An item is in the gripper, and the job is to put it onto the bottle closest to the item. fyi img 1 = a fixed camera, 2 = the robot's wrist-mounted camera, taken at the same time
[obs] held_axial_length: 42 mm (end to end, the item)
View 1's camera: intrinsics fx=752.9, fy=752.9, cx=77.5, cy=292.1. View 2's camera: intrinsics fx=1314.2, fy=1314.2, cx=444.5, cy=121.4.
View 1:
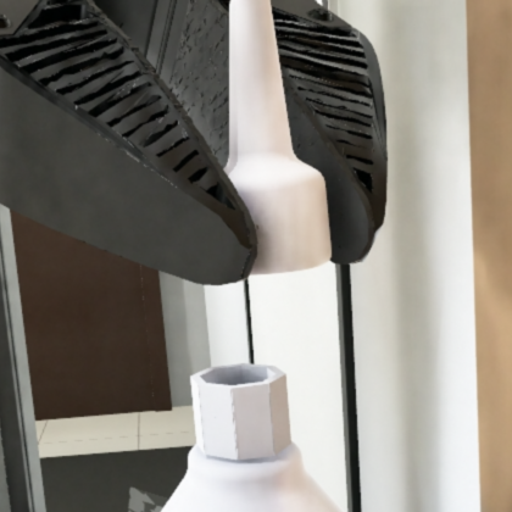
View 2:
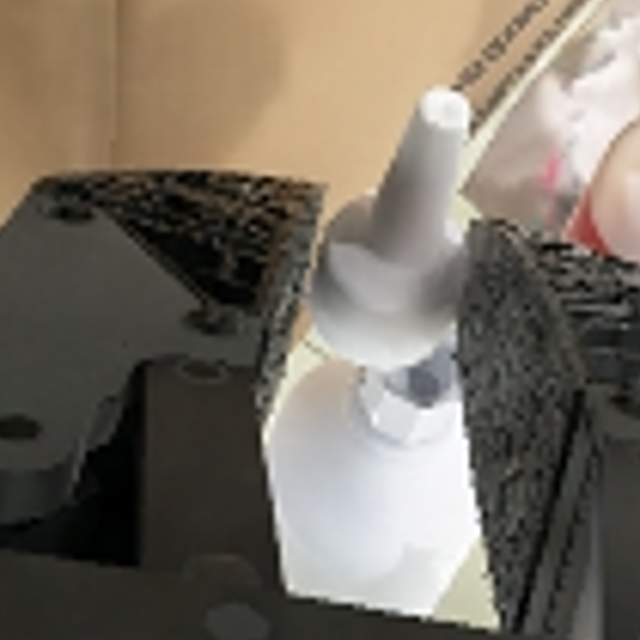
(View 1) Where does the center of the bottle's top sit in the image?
(237, 375)
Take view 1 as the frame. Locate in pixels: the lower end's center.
(268, 267)
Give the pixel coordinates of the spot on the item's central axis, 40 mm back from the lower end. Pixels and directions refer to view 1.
(249, 10)
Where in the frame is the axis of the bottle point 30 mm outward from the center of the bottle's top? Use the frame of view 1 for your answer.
(220, 183)
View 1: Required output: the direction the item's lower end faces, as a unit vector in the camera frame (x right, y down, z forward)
[0.11, 0.98, 0.14]
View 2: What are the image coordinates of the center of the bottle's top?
(423, 362)
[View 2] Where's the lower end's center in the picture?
(378, 307)
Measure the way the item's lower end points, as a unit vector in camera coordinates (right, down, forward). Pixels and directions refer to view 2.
[-0.21, 0.62, 0.75]
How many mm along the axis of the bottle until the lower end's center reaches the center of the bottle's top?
15.8 mm
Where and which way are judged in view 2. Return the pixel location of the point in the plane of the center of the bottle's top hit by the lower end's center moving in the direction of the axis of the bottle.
(359, 363)
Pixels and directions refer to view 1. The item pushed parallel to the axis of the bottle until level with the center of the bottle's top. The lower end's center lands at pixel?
(276, 362)
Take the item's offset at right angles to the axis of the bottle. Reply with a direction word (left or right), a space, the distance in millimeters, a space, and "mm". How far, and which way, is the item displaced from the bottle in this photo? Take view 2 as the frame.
left 8.4 mm
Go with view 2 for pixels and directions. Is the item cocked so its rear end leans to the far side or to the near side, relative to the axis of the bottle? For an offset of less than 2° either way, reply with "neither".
neither
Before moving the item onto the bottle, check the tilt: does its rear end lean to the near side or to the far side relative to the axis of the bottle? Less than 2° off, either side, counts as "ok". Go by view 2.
ok
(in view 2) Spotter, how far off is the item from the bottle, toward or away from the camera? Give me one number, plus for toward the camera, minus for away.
+3.9 mm
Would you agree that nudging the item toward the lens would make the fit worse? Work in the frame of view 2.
Yes
